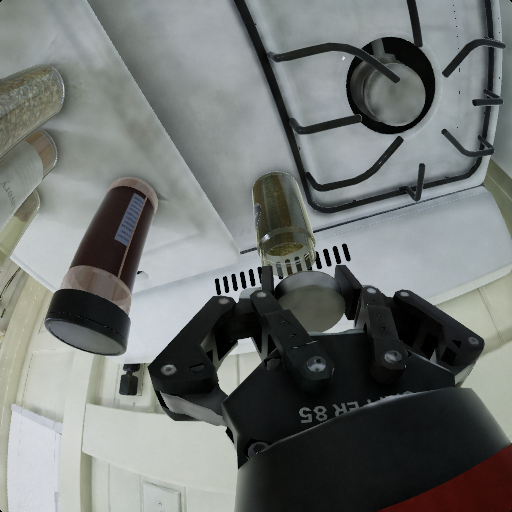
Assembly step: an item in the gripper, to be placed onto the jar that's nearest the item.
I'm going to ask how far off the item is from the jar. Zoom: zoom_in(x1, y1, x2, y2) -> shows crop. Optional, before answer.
zoom_in(220, 190, 360, 330)
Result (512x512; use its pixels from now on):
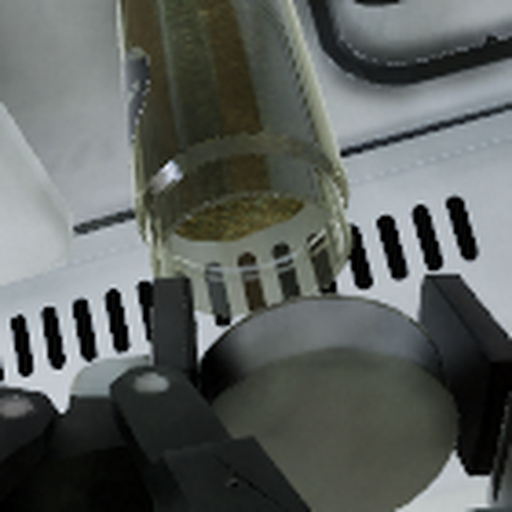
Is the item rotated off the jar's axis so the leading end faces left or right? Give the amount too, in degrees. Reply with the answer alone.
right, 1°
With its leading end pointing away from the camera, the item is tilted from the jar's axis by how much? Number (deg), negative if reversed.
18
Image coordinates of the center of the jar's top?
[252, 259]
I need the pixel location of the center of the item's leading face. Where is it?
[317, 396]
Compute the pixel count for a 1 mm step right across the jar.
5.1
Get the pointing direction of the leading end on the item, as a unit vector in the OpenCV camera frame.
[0.03, -0.55, 0.84]
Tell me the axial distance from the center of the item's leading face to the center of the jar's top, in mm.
32.7 mm
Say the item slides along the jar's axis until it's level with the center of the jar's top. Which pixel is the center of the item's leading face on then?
[288, 251]
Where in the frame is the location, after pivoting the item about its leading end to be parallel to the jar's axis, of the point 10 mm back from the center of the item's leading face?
[326, 446]
